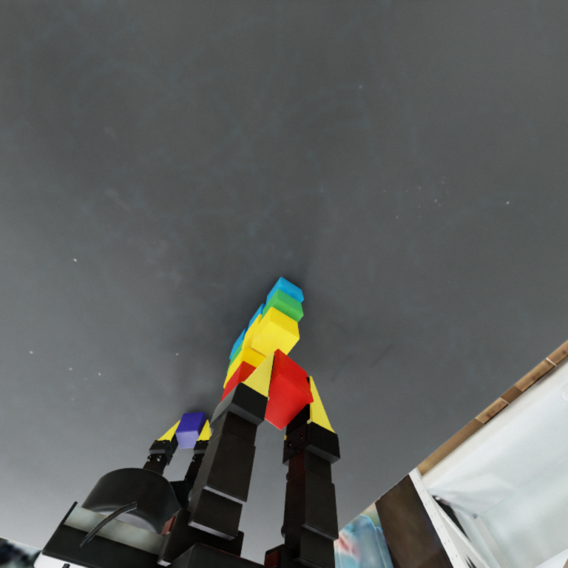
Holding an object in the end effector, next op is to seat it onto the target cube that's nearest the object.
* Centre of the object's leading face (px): [278, 373]
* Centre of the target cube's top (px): [275, 342]
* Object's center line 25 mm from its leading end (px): [280, 398]
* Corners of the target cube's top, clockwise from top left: [270, 320], [300, 338], [280, 364], [250, 347]
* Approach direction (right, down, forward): [-0.01, -0.31, 0.95]
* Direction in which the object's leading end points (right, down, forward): [-0.07, -0.26, 0.96]
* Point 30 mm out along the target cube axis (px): [274, 366]
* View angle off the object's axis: 36.1°
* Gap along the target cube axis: 28.2 mm
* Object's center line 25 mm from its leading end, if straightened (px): [277, 399]
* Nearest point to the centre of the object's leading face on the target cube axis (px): [274, 364]
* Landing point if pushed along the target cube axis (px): [278, 350]
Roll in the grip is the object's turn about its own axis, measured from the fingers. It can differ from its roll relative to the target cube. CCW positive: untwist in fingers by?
+9.8°
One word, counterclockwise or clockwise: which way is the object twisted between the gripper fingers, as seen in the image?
clockwise
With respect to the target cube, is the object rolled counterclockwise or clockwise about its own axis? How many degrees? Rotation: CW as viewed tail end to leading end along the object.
Clockwise, 10.8°
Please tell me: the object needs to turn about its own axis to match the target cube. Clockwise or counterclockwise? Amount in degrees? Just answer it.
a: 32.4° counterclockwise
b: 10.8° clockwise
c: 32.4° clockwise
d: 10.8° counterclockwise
d
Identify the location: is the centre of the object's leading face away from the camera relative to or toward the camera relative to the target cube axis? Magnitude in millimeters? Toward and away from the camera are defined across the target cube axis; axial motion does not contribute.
Away, 7.6 mm
